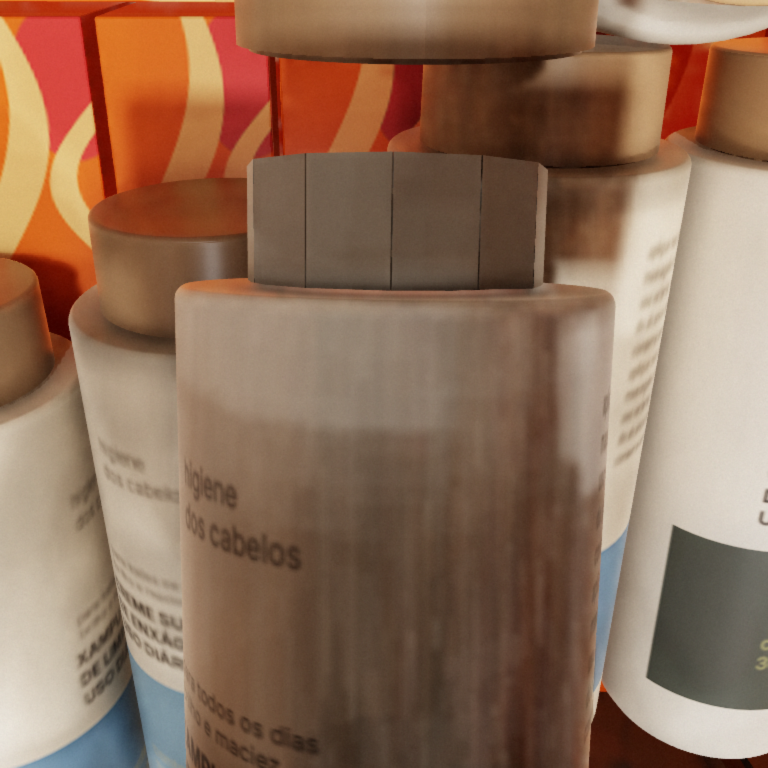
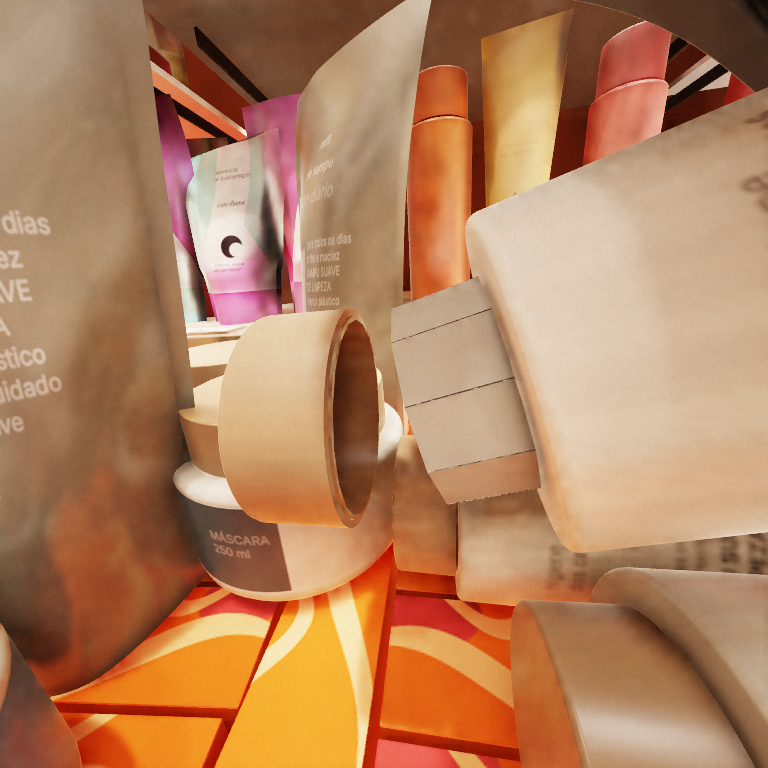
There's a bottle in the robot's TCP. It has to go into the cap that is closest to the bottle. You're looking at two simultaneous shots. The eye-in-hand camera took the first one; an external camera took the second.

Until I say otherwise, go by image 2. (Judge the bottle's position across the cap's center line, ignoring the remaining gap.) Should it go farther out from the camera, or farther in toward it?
Farther out from the camera, 4.1 mm.
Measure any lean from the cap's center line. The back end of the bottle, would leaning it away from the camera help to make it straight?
Yes
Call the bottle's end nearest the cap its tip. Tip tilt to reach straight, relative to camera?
9° toward the camera.
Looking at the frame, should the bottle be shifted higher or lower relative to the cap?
Lower
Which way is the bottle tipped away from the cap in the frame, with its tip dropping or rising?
dropping
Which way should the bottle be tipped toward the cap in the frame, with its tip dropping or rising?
rising
